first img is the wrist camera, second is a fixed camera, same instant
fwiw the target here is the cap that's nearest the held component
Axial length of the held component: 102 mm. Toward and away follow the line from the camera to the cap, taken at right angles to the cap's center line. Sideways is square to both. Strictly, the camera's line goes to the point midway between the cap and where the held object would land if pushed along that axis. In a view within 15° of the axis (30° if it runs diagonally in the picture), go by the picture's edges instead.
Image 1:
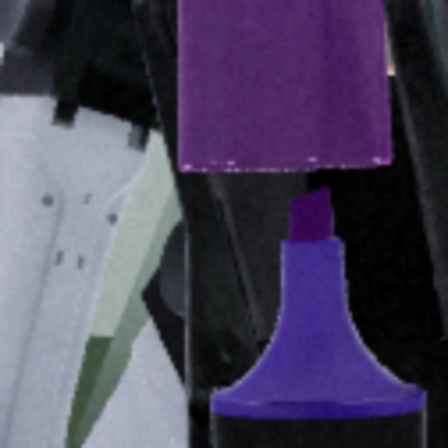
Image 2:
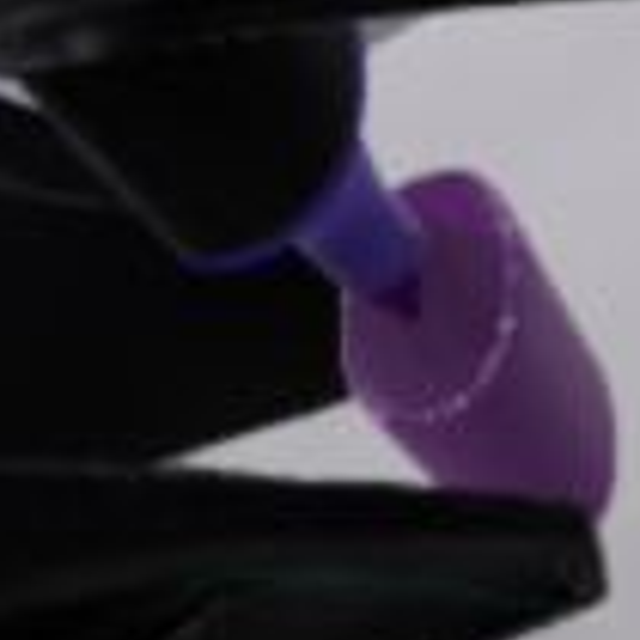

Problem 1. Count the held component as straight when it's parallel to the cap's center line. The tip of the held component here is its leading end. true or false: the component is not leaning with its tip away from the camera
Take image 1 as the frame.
true

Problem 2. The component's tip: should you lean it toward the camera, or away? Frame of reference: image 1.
away

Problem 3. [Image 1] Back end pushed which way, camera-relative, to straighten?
Toward the camera.

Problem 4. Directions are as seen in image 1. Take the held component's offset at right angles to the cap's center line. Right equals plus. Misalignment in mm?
3 mm
